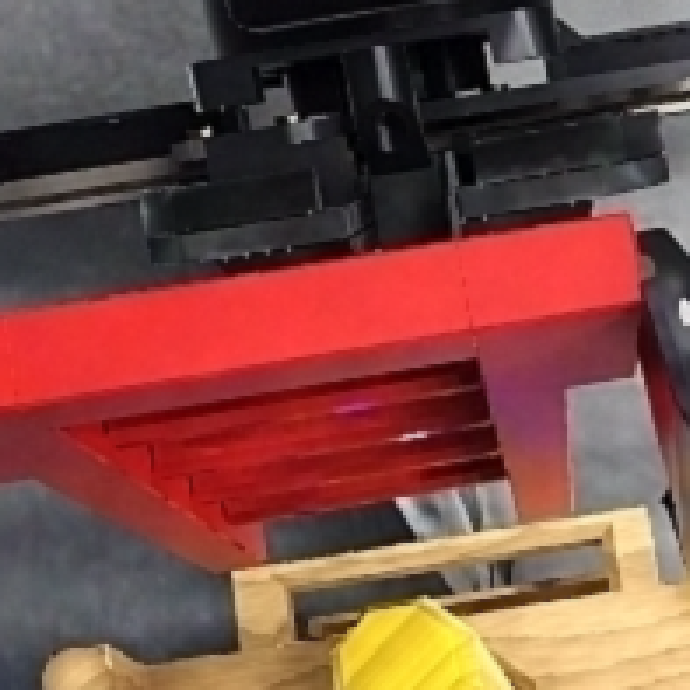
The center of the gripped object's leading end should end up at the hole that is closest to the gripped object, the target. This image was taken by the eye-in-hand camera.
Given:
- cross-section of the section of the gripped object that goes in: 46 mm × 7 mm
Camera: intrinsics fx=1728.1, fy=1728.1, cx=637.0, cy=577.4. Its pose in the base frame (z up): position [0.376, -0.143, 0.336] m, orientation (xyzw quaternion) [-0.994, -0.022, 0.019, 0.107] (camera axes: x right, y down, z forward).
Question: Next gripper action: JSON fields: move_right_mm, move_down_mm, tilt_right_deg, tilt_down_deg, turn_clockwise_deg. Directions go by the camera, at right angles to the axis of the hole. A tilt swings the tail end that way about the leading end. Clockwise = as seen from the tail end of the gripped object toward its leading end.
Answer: {"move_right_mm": 2.3, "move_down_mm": 1.9, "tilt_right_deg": -4, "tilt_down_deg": -6, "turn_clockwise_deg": 1}
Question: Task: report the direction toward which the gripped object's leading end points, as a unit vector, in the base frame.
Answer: [-0.07, 0.10, -0.99]
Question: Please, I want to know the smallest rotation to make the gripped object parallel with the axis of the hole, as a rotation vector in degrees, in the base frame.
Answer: [-6, -4, 0]
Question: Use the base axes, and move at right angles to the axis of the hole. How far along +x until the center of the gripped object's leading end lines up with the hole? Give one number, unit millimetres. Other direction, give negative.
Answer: 2
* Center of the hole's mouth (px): (444, 584)
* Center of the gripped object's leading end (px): (393, 521)
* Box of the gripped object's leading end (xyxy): [222, 474, 563, 568]
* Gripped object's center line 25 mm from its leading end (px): (370, 490)
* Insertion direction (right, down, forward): [0.03, 0.21, 0.98]
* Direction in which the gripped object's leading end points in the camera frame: [-0.03, 0.11, 0.99]
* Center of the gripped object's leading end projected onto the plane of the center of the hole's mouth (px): (429, 571)
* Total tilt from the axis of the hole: 7 deg
